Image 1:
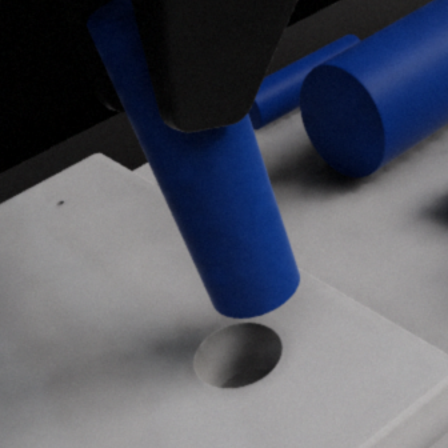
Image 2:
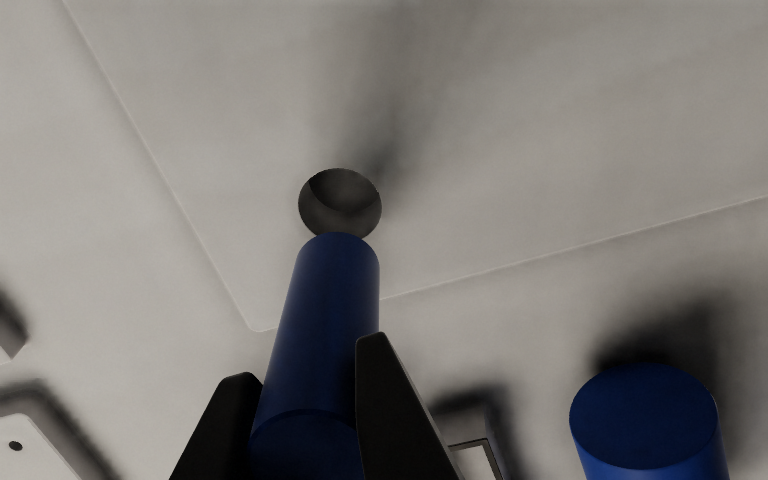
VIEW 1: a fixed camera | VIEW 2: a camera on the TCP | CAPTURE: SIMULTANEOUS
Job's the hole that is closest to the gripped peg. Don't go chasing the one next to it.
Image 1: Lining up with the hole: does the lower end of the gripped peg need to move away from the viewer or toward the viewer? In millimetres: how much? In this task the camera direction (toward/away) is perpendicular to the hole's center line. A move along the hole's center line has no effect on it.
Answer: toward, 1.2 mm

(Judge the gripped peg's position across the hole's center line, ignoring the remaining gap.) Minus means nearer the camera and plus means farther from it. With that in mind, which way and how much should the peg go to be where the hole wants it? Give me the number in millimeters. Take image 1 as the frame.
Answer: -1.2 mm

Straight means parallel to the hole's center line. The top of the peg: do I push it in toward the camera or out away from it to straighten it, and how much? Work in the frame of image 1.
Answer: In toward the camera, 2 degrees

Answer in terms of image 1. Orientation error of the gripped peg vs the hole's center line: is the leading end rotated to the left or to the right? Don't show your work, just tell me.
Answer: right

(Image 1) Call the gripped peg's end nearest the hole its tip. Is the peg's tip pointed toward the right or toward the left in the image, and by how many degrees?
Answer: Toward the right, 4°

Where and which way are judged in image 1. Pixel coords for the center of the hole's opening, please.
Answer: (237, 353)

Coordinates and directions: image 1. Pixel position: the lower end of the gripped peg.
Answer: (255, 289)

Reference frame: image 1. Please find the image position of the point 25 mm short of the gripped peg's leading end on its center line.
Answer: (207, 164)

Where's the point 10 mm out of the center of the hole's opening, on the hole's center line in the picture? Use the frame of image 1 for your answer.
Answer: (223, 314)

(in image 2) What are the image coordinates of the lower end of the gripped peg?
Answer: (337, 268)

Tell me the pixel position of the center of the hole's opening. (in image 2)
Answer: (340, 207)

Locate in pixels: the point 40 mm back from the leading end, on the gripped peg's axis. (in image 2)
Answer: (318, 410)

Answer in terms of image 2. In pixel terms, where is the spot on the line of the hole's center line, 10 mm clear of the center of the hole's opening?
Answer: (334, 231)

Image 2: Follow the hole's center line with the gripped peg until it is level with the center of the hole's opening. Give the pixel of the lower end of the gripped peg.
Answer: (343, 236)

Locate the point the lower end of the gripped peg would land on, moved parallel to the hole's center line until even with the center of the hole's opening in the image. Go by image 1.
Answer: (269, 338)
